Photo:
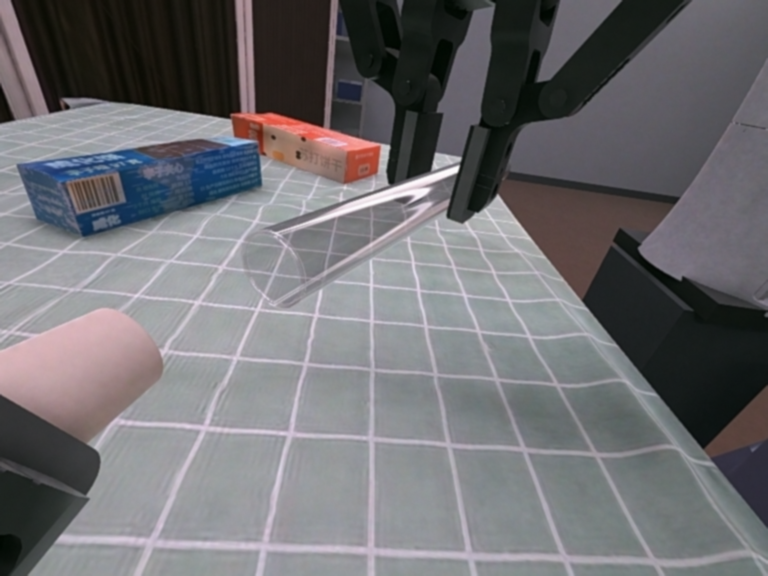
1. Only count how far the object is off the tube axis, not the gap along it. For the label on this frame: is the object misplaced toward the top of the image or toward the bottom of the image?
Bottom
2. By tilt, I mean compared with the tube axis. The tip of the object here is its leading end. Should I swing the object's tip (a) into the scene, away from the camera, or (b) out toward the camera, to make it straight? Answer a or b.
b
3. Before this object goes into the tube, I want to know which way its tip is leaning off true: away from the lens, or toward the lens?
Away from the lens
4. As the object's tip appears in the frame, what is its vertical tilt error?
Tip tilted up
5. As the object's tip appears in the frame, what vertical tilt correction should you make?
Tip tilted down
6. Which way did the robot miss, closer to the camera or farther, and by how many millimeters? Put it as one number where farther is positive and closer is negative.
+3.1 mm
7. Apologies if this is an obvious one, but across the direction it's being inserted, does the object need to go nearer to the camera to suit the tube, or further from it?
nearer
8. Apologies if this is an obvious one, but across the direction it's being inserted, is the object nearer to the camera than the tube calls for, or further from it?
further
